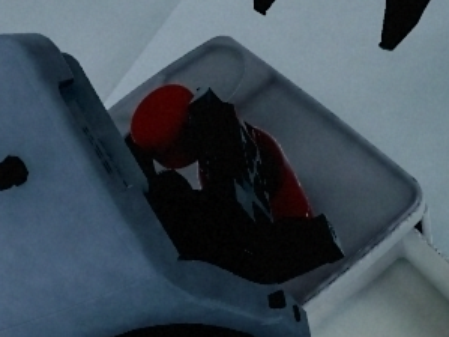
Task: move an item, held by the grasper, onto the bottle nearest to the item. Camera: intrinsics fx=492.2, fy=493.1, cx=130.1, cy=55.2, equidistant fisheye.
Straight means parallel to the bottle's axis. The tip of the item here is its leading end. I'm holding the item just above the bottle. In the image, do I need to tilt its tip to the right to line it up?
No
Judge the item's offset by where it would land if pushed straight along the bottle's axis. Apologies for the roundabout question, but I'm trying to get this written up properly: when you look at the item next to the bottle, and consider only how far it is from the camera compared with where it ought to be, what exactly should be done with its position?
Move it farther from the camera
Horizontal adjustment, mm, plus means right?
13.1 mm
